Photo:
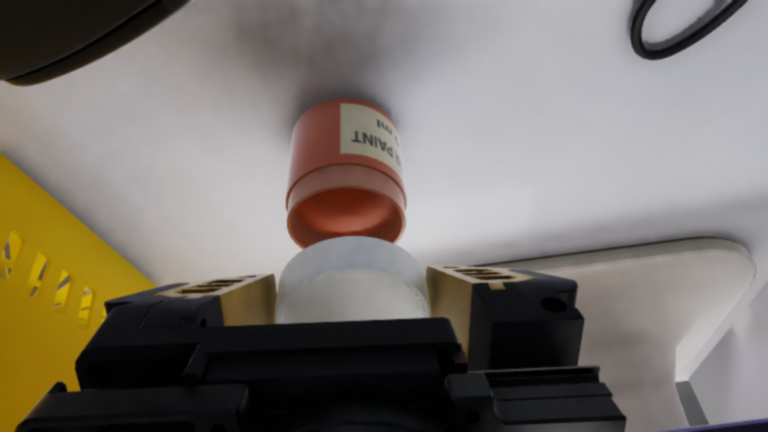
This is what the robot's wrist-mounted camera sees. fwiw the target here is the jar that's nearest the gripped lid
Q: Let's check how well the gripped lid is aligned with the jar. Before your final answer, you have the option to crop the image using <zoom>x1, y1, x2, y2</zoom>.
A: <zoom>220, 80, 500, 360</zoom>
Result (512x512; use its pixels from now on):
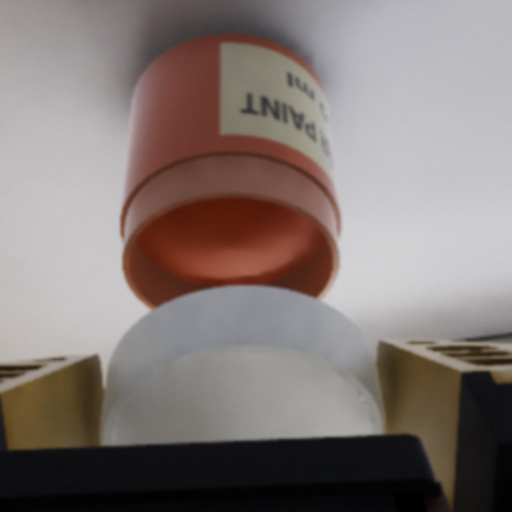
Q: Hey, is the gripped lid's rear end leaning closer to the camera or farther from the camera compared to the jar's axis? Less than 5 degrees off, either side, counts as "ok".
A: Closer
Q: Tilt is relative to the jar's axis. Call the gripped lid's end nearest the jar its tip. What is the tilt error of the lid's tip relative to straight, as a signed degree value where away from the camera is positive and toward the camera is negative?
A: +10°
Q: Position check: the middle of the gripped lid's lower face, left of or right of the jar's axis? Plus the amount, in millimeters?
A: Right, 2.1 mm
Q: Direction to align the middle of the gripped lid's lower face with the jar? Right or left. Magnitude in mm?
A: Left, 2.1 mm
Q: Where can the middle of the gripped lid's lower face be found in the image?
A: [243, 384]
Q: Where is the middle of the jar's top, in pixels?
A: [232, 268]
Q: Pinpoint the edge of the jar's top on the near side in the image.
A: [230, 191]
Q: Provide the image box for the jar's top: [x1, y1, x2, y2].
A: [121, 192, 339, 331]
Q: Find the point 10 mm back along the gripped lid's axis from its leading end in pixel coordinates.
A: [244, 422]
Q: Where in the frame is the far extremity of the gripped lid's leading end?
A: [243, 467]
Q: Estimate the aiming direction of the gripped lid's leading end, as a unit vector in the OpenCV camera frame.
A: [-0.07, -0.63, 0.77]
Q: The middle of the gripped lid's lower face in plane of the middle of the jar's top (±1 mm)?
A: No
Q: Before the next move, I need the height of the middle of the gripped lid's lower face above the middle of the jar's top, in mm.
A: 30.1 mm
